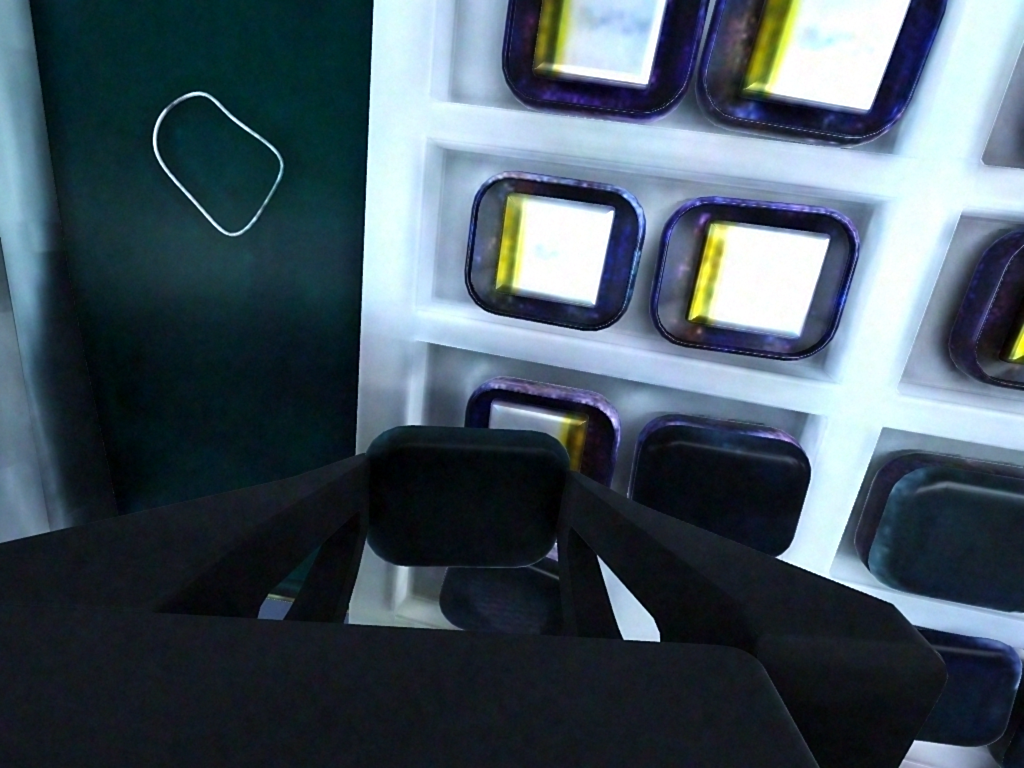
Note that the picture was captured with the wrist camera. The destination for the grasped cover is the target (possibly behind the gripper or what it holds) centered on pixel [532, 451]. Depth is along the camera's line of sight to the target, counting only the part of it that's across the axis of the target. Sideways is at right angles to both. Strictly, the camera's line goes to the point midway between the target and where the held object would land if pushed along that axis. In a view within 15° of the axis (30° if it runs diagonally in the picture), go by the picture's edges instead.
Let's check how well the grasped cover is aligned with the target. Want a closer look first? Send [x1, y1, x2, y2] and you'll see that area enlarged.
[240, 200, 650, 610]
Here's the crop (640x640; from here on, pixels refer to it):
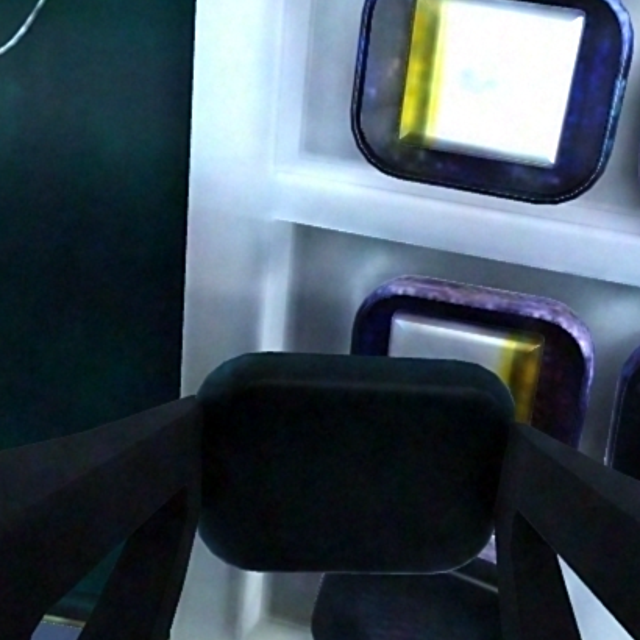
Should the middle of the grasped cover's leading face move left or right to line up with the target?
right
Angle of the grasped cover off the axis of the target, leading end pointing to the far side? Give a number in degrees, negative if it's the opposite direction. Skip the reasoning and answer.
-1
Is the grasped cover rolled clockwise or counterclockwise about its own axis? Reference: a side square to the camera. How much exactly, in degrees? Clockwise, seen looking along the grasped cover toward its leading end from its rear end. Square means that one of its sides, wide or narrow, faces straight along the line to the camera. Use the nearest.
clockwise, 6 deg
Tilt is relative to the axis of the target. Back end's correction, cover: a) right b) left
b
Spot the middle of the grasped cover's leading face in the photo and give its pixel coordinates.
[353, 467]
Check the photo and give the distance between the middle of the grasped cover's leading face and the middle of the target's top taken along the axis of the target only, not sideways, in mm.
38.3 mm
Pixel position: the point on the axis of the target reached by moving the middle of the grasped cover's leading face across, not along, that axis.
[415, 495]
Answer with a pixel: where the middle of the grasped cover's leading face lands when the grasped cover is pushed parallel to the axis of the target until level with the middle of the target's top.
[408, 371]
